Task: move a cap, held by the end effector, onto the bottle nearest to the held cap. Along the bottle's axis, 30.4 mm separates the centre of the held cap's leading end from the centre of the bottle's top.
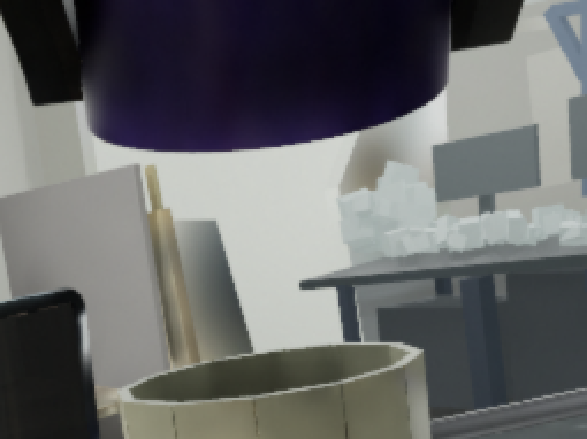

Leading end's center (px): (266, 100)
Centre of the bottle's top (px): (264, 370)
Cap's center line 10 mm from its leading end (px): (260, 6)
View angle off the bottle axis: 81°
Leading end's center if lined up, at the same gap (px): (232, 107)
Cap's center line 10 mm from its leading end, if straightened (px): (255, 6)
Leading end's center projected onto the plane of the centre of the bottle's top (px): (296, 365)

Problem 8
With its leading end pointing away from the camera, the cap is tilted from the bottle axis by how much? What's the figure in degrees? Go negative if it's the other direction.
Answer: 16

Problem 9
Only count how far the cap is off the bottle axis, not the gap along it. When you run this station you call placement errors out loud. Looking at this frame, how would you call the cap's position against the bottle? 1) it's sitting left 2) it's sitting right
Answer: 2

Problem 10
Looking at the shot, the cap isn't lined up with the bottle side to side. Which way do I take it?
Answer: Left
